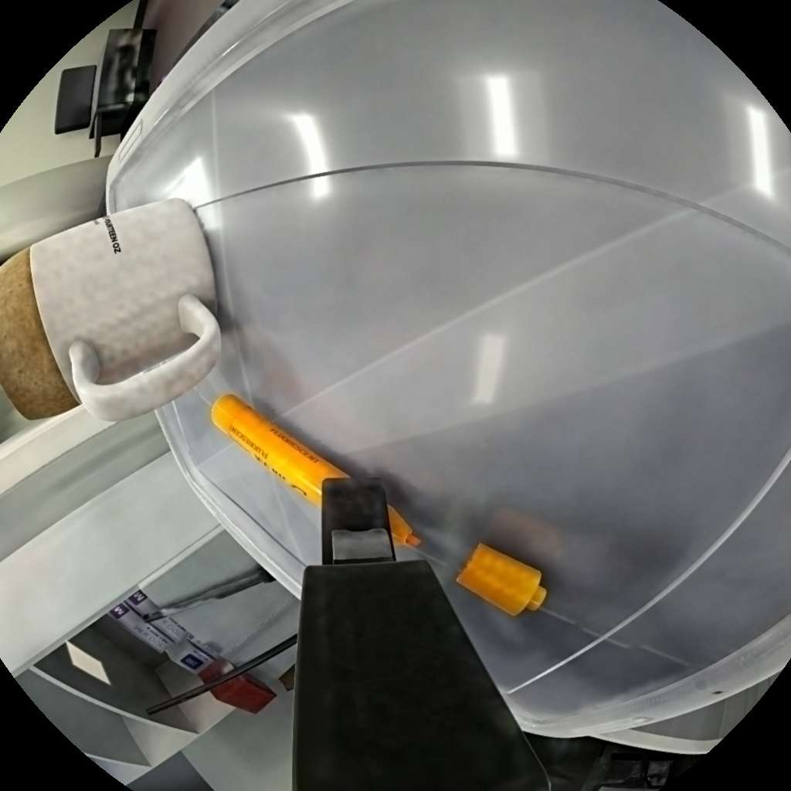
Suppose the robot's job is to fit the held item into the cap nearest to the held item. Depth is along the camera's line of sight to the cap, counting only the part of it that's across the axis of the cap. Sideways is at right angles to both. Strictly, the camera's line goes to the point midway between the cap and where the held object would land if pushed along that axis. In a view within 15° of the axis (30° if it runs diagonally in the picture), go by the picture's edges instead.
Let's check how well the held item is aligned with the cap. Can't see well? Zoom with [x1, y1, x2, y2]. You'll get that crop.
[360, 500, 500, 640]
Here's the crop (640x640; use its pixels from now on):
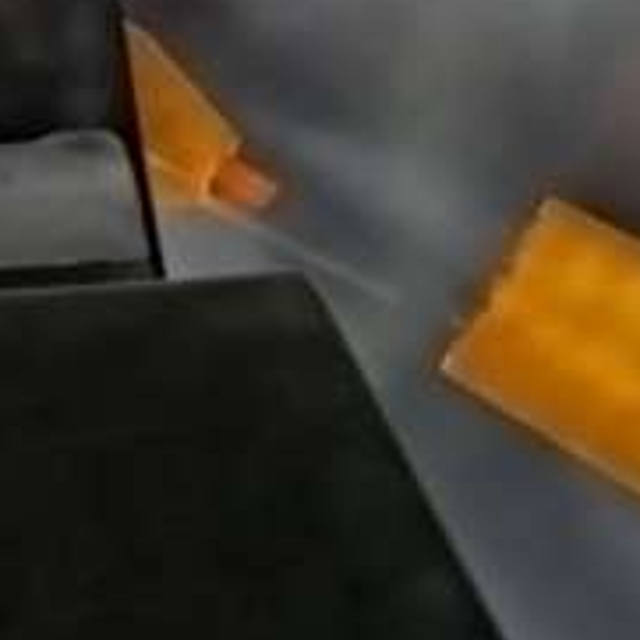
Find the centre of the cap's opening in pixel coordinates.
(496, 283)
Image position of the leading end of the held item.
(270, 203)
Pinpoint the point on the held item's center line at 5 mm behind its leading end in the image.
(217, 171)
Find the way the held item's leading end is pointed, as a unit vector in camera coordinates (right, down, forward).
[0.83, 0.40, -0.39]
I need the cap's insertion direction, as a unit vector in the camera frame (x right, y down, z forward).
[0.82, 0.43, -0.39]
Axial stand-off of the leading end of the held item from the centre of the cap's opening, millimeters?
18.4 mm
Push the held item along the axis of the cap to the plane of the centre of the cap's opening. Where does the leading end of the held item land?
(471, 322)
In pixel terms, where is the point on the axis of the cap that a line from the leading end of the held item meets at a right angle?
(296, 165)
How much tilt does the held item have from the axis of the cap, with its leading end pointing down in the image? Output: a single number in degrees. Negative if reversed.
-2
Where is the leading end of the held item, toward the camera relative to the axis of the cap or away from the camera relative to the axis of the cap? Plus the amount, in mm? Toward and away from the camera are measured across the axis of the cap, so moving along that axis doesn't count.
Unclear from this view: probably between 16.0 mm toward and 7.0 mm away. I'd look again from closer, or from another side.
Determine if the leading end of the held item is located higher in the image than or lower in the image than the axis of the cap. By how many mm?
Lower, 3.7 mm
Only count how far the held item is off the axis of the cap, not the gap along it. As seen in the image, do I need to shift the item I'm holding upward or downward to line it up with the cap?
upward
